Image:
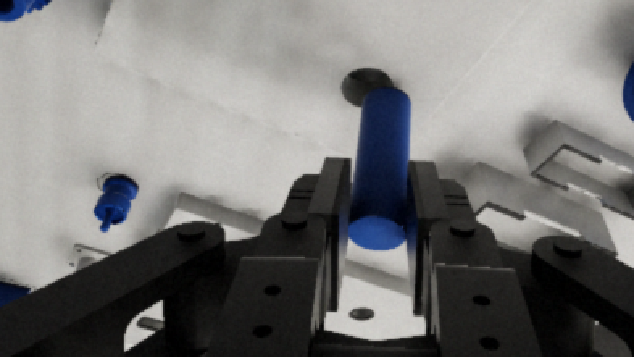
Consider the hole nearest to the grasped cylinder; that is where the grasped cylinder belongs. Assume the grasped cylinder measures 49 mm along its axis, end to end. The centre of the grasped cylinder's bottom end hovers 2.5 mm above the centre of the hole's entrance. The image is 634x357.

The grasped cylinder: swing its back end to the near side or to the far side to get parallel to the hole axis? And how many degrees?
2.7° to the near side
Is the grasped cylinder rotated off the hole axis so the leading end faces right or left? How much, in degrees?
5.9° right
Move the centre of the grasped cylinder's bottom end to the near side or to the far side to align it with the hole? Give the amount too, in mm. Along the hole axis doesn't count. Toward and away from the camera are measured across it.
4.5 mm to the near side
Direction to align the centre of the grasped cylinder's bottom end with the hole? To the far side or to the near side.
Near side
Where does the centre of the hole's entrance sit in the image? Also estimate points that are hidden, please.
(367, 88)
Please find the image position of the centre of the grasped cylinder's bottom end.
(387, 103)
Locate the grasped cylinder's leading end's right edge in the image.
(411, 104)
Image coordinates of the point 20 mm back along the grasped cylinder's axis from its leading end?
(383, 150)
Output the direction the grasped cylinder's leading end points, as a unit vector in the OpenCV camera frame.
[0.10, -0.64, 0.76]
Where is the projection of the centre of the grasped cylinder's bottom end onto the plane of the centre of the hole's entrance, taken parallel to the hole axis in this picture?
(386, 98)
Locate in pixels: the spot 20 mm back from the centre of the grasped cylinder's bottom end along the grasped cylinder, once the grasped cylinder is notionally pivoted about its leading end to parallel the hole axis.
(389, 147)
